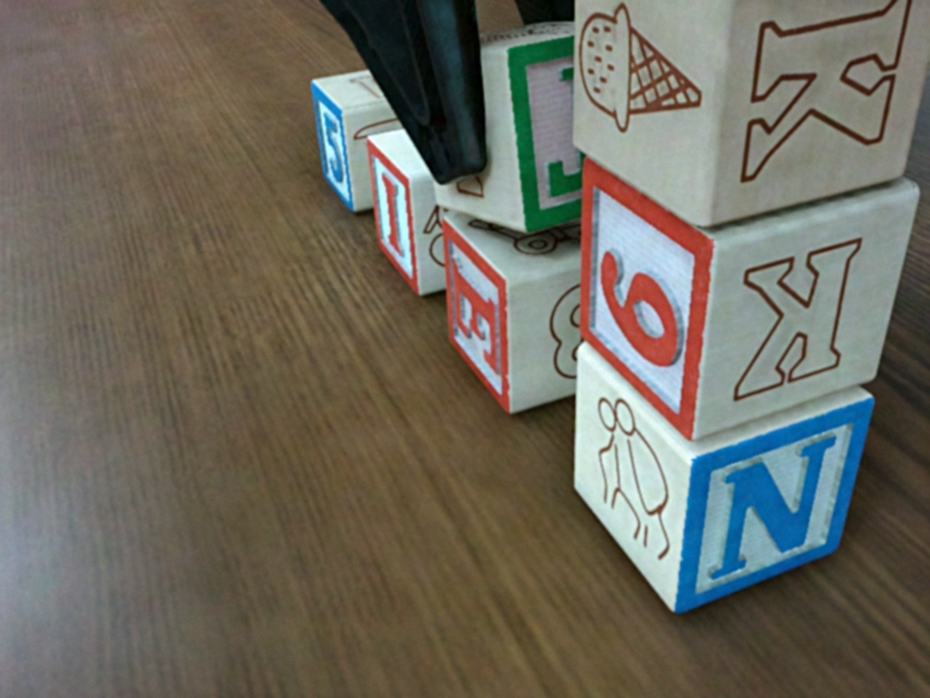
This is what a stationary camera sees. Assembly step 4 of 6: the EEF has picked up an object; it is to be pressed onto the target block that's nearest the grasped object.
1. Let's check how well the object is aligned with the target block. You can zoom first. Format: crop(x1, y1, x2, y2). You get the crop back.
crop(360, 0, 720, 360)
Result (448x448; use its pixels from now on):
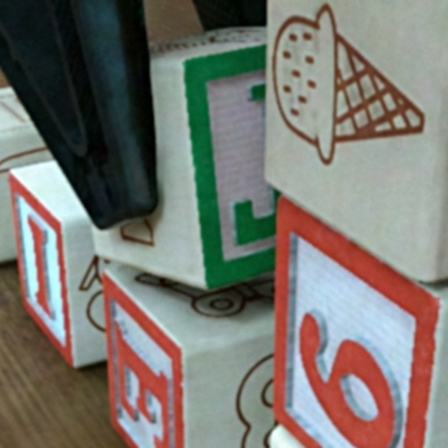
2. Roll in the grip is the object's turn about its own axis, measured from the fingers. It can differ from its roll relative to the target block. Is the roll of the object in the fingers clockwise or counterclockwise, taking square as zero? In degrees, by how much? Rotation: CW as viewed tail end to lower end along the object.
Counterclockwise, 6 deg
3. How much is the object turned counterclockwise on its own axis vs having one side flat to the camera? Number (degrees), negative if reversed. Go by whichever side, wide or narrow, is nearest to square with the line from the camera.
+35
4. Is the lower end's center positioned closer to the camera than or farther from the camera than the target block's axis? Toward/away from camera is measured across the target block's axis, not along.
Closer
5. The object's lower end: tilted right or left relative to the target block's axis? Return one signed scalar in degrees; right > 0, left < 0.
+5
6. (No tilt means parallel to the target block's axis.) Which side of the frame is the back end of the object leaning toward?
Left
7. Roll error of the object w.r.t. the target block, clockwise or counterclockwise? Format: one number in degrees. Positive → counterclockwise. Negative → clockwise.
+9
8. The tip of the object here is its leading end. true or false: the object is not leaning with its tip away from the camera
true
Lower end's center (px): [230, 251]
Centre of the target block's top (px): [228, 282]
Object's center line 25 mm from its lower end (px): [213, 76]
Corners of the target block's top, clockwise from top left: [98, 266], [268, 227], [368, 299], [180, 348]
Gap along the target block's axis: 5.4 mm
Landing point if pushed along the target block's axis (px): [230, 284]
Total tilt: 11 deg
